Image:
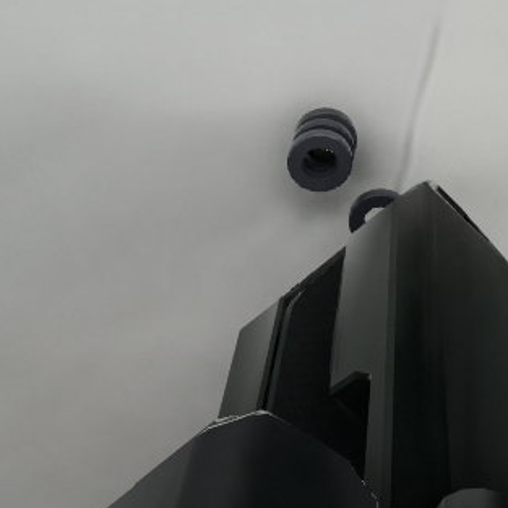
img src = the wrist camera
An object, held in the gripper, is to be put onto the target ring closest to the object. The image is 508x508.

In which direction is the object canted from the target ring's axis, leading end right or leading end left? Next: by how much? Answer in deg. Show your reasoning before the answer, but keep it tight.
Leading end at x=381, y=216
10 mm back along its center line: x=379, y=251
If it were straight, that would be at x=386, y=252
The difference has a component of 6.9 px left
At about 7.29 px/mm, that's 6.9 / 7.29 = 0.9 mm
Its tail end leans asin(0.9 / 10) = 5° that way, so its leading end points right
Answer: 5 degrees right
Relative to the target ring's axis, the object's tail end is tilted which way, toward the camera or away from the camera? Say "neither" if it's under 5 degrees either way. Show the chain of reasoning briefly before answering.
Leading end at x=381, y=216
10 mm back along its center line: x=379, y=251
If it were straight, that would be at x=386, y=252
The difference has a component of 1.4 px toward the camera
At about 6.16 px/mm, that's 1.4 / 6.16 = 0.2 mm
Its tail end leans asin(0.2 / 10) = 1° that way, so its leading end points away from the camera
Answer: neither
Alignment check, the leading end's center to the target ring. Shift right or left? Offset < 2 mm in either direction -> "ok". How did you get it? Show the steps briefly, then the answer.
Leading end at x=381, y=216, target ring at x=320, y=164
Gap along the axis ≈ 2.1 mm
Pushed straight on, it lands at x=380, y=209
Its miss has a component of 55.4 px right
Scale that way ≈ 6.79 px/mm
Offset = 55.4 / 6.79 = 8.2 mm
Answer: left
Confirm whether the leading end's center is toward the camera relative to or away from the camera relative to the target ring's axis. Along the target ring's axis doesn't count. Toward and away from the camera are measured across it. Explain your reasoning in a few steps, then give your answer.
Leading end at x=381, y=216, target ring at x=320, y=164
Gap along the axis ≈ 2.1 mm
Pushed straight on, it lands at x=380, y=209
Its miss has a component of 50.4 px away from the camera
Scale that way ≈ 5.97 px/mm
Offset = 50.4 / 5.97 = 8.4 mm
Answer: away
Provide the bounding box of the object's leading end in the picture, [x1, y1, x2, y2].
[349, 187, 413, 243]
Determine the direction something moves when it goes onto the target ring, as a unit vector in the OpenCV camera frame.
[-0.10, -0.45, 0.89]
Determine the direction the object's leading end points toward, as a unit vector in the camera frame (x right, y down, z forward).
[0.00, -0.43, 0.90]
